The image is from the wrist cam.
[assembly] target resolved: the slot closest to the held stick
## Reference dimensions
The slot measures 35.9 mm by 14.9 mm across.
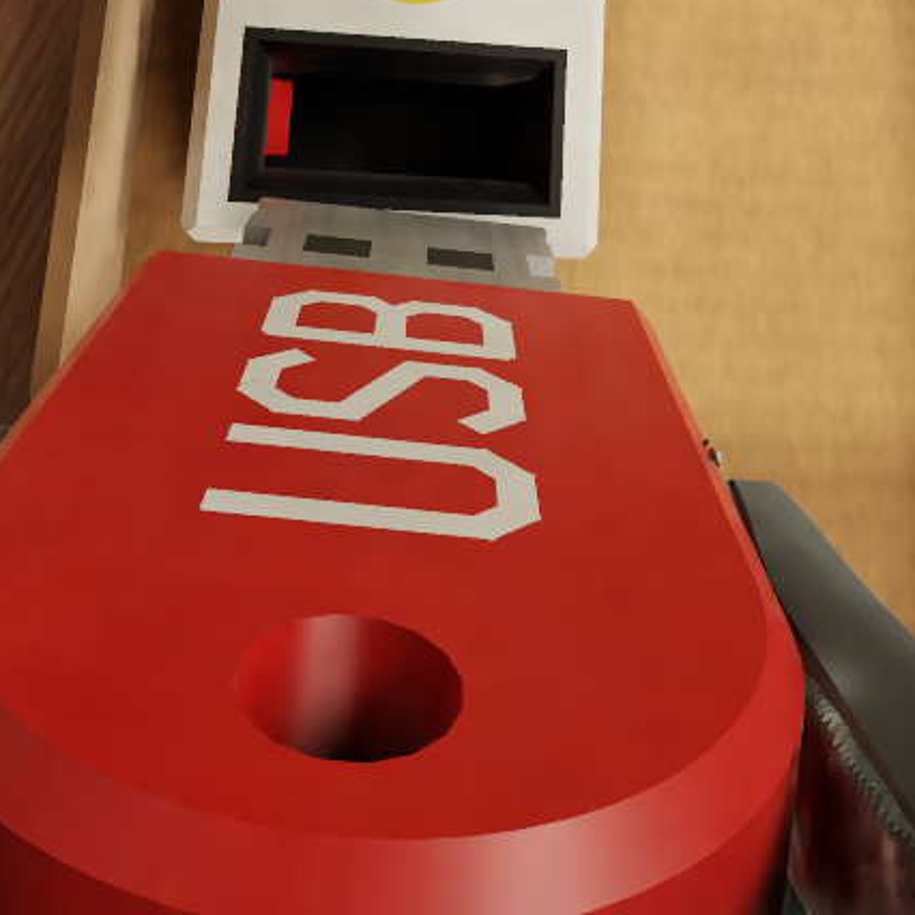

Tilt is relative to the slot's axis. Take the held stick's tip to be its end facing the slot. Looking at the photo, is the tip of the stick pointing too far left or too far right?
It's pointing too far right.
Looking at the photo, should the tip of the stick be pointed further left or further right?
It should be pointed further left.
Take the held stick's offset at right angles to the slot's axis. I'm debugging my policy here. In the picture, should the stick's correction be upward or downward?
Upward
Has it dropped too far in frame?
Yes
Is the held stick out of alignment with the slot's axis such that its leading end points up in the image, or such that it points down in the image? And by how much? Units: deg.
12 degrees up
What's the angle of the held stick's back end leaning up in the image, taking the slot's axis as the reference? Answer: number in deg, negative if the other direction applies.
-12
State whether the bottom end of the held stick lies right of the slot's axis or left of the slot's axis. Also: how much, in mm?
2 mm left
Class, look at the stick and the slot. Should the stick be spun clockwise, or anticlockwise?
anticlockwise
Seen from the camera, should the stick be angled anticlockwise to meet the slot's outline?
Yes
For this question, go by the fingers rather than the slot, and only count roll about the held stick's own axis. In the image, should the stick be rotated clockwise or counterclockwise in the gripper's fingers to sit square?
counterclockwise
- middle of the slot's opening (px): (403, 122)
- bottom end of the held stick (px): (398, 262)
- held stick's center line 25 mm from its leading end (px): (389, 338)
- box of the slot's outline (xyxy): [244, 42, 552, 202]
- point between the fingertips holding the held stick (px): (368, 536)
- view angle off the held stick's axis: 17 degrees
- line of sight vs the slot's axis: 7 degrees
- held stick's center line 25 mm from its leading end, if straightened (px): (426, 283)
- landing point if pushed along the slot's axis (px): (389, 255)
